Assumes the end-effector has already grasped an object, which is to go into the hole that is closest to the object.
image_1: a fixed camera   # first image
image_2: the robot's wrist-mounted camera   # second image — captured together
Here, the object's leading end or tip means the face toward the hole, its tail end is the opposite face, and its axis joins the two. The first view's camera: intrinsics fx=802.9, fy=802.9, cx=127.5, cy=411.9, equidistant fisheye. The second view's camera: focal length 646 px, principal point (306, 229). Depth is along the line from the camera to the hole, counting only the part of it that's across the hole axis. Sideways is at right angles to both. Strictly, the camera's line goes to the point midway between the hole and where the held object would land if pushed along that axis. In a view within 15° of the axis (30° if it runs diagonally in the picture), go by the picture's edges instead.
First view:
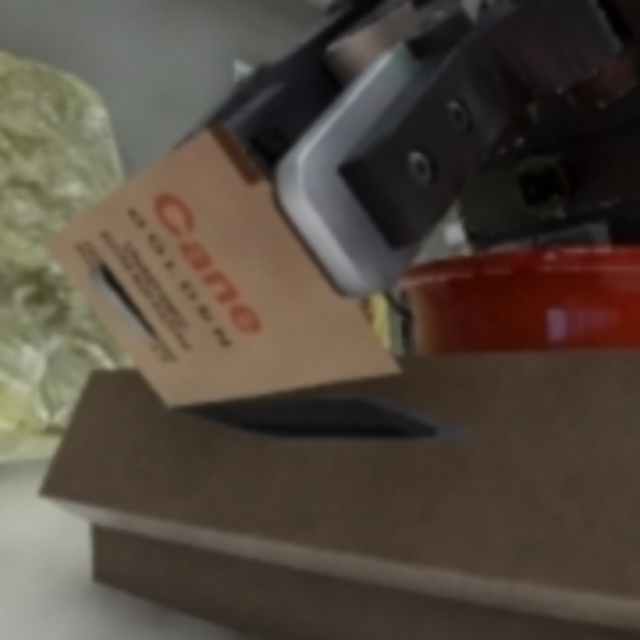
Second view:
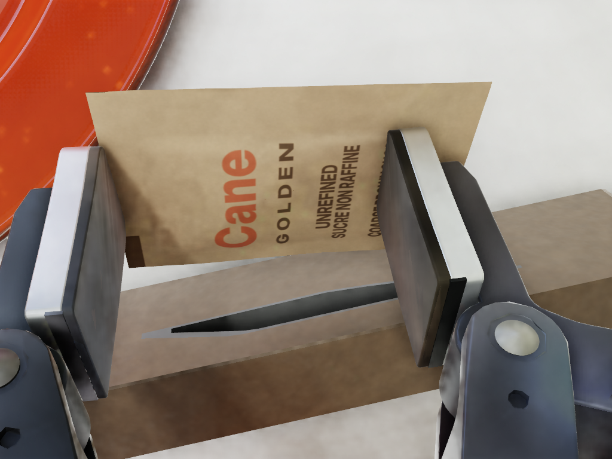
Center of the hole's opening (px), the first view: (281, 417)
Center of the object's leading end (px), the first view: (264, 393)
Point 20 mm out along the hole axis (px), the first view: (210, 365)
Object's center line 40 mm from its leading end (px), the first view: (120, 205)
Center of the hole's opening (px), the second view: (330, 301)
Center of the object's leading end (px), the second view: (287, 255)
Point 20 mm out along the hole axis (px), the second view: (315, 219)
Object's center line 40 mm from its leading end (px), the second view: (295, 98)
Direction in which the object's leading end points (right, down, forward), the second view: [-0.05, 0.66, 0.75]
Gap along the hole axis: 12.4 mm
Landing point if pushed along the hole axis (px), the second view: (298, 304)
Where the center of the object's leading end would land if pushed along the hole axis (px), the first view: (306, 425)
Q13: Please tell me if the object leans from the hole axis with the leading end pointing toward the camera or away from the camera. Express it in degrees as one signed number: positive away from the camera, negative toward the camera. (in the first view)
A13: -18
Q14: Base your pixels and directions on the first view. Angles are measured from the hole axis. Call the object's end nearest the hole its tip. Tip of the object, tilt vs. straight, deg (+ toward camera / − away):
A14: 18°
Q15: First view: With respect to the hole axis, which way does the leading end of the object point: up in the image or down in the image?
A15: Down
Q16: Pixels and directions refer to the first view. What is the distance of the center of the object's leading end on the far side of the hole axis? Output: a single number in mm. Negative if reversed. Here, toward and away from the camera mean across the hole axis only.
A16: -6.9
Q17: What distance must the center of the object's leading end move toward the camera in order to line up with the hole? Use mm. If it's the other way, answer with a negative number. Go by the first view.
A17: -6.9
